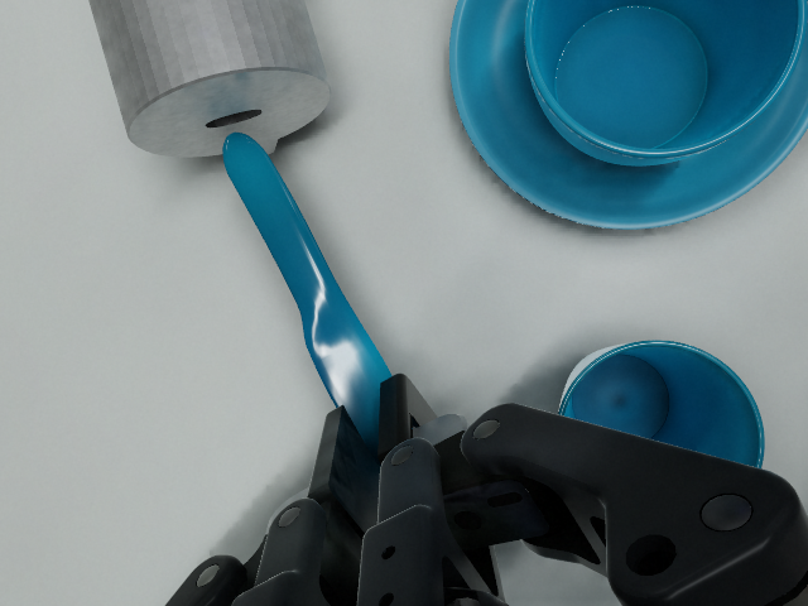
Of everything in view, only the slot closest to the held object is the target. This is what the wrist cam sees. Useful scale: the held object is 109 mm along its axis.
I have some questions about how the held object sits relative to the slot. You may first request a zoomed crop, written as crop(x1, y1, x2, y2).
crop(140, 100, 360, 320)
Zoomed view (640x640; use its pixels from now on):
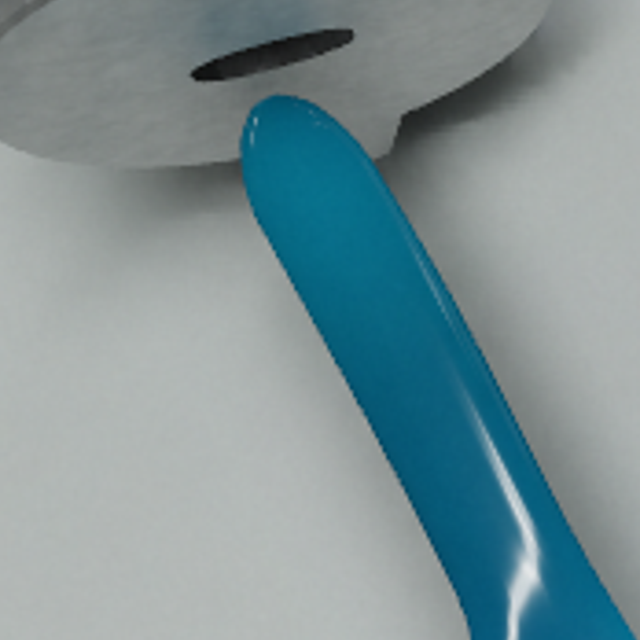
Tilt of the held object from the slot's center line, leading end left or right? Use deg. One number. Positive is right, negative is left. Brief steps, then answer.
Leading end at x=266, y=102
50 mm back along its center line: x=529, y=591
If it were straight, that would be at x=422, y=634
The difference has a component of 114.1 px right
At about 11.31 px/mm, that's 114.1 / 11.31 = 10.1 mm
Its tail end leans asin(10.1 / 50) = 12° that way, so its leading end points left
=> -12
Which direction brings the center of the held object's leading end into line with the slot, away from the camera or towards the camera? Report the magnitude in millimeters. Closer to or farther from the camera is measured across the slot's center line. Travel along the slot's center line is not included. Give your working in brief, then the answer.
Leading end at x=266, y=102, slot at x=273, y=55
Gap along the axis ≈ 2.3 mm
Pushed straight in, it lands at x=259, y=78
Its miss has a component of 19.2 px away from the camera
Scale that way ≈ 4.17 px/mm
Offset = 19.2 / 4.17 = 4.6 mm
=> Towards, 4.6 mm
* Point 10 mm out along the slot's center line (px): x=304, y=163
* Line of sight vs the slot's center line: 69°
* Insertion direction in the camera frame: [-0.29, -0.96, 0.04]
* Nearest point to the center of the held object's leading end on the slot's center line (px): x=280, y=80
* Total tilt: 12°
